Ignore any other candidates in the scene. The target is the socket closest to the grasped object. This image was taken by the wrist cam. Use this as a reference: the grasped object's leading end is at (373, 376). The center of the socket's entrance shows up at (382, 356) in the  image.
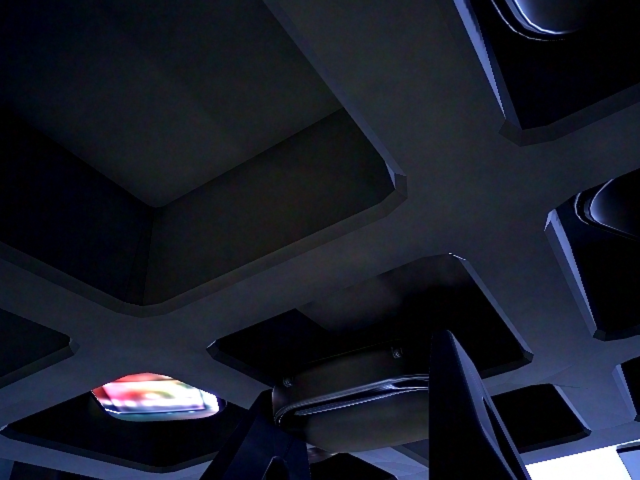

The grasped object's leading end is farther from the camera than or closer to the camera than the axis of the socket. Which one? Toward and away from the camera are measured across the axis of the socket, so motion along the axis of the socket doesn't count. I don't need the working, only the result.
farther
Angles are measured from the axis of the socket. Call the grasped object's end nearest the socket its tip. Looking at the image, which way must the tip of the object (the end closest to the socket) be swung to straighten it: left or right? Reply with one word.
right
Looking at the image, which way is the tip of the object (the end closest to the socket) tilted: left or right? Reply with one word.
left
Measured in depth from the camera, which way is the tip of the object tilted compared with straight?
Toward the camera
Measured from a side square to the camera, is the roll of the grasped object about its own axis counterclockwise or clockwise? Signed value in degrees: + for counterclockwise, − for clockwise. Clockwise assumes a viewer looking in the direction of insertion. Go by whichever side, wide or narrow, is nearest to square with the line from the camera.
14
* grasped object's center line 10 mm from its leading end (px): (380, 417)
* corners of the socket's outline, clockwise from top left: (196, 348), (455, 245), (539, 363), (340, 420)
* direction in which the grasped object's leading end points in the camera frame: [-0.12, -0.82, 0.56]
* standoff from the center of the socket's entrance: 3.2 mm
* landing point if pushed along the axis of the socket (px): (371, 364)
